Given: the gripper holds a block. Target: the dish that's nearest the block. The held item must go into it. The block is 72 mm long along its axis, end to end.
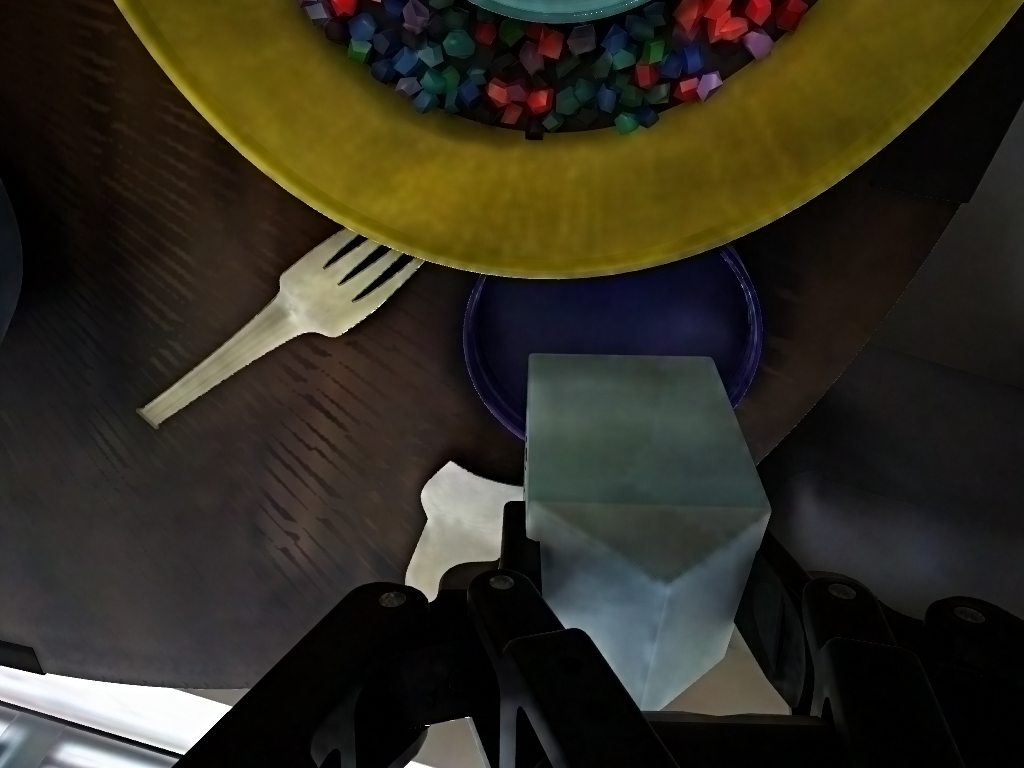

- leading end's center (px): [610, 428]
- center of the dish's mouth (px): [607, 350]
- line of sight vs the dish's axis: 30 degrees
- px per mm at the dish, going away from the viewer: 2.8
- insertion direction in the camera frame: [0.14, -0.54, 0.83]
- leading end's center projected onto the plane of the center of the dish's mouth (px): [612, 373]
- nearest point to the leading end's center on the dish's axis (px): [604, 403]

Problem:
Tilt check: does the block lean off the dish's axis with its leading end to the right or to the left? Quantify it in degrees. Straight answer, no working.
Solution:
left, 6 degrees

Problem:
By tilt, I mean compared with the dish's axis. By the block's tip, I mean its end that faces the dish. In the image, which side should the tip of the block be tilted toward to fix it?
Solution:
Right

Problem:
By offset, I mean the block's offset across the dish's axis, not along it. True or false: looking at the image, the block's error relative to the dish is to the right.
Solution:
True

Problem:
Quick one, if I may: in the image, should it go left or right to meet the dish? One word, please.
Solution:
left

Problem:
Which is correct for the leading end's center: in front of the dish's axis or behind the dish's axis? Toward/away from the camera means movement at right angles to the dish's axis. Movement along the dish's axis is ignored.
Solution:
behind

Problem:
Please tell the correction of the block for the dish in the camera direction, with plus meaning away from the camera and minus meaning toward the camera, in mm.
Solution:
-8.4 mm

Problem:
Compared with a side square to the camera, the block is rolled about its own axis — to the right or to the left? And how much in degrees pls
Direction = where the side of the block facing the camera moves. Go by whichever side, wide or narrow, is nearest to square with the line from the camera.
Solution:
right, 11 degrees

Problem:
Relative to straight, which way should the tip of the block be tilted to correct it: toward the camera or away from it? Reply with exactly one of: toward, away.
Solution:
away
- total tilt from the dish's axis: 6 degrees
